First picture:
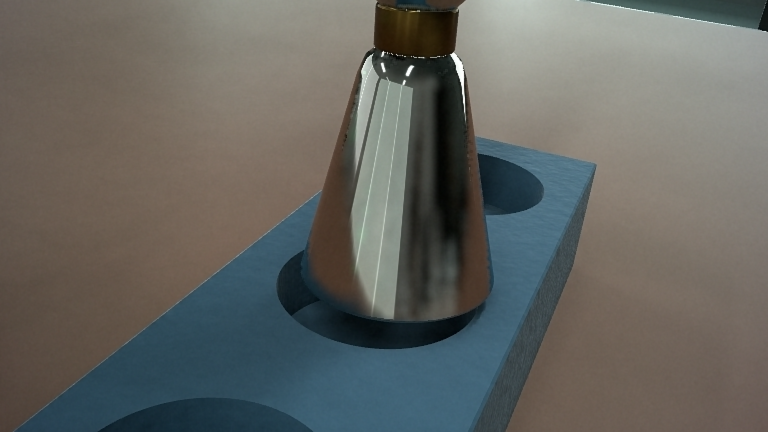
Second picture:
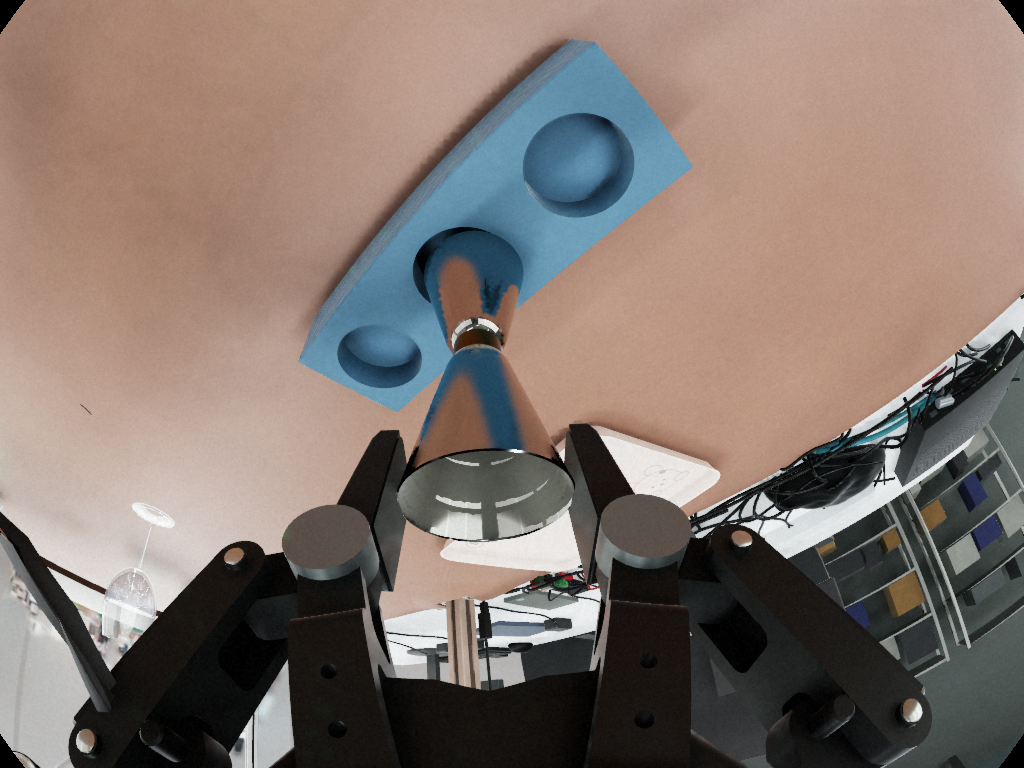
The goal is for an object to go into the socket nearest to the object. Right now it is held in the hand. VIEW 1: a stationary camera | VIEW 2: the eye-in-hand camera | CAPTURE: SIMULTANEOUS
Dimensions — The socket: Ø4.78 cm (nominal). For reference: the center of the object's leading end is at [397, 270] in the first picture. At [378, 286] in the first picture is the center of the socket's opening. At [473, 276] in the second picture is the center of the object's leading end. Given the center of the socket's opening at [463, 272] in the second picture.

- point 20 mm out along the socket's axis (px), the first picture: [385, 211]
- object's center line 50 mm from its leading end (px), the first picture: [413, 60]
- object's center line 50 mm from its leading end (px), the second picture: [476, 342]
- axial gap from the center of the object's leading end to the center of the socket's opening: 3.6 mm
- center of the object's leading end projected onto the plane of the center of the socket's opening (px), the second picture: [473, 271]
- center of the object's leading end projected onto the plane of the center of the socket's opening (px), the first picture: [395, 283]
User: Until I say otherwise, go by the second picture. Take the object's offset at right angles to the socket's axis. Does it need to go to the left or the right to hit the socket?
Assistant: left
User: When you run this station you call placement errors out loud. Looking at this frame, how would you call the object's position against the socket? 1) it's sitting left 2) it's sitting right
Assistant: 2
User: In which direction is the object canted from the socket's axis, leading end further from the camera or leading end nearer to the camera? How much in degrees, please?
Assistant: further, 3.4 deg
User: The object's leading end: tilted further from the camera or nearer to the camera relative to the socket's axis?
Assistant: further
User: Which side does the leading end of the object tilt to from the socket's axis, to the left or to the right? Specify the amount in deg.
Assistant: right, 0.3 deg
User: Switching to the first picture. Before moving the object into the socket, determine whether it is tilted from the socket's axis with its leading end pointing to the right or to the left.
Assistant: right
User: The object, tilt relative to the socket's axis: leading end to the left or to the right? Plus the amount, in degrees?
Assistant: right, 1.6 deg
